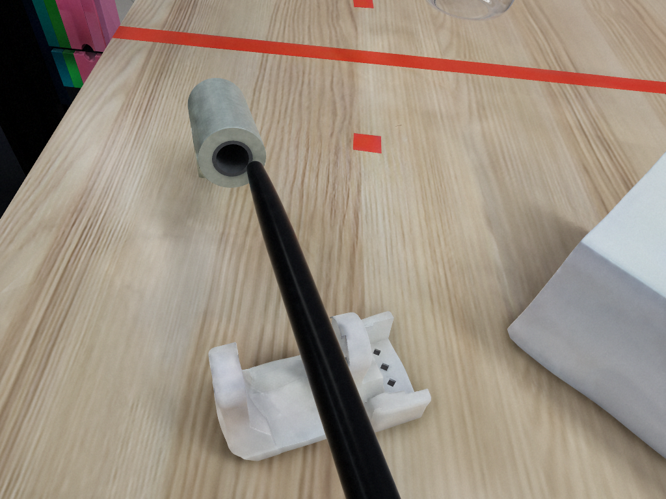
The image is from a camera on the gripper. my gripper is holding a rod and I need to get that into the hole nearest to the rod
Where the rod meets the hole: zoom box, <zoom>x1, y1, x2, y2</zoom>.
<zoom>170, 100, 290, 220</zoom>
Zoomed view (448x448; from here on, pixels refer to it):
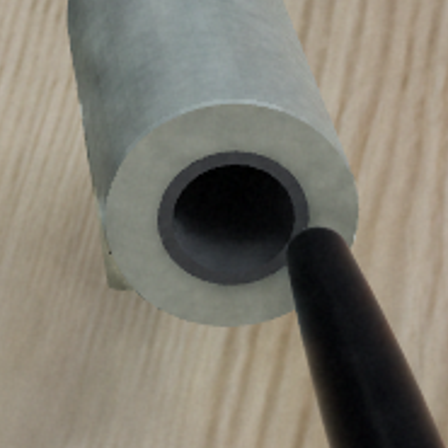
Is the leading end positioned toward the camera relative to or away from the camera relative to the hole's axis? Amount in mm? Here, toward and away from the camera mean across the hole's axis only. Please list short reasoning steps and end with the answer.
Leading end at [313, 244], hole at [234, 219]
Gap along the axis ≈ 15.0 mm
Pushed straight in, it lands at [292, 184]
Its miss has a component of 17.8 px toward the camera
Scale that way ≈ 7.26 px/mm
Offset = 17.8 / 7.26 = 2.5 mm
Answer: Toward, 2.5 mm
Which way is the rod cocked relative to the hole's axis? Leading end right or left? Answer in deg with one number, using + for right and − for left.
0
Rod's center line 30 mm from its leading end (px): [365, 390]
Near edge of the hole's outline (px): [216, 167]
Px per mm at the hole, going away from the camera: 7.2
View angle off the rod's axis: 32°
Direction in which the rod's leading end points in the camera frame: [-0.30, -0.64, 0.71]
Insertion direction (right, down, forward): [-0.29, -0.62, 0.73]
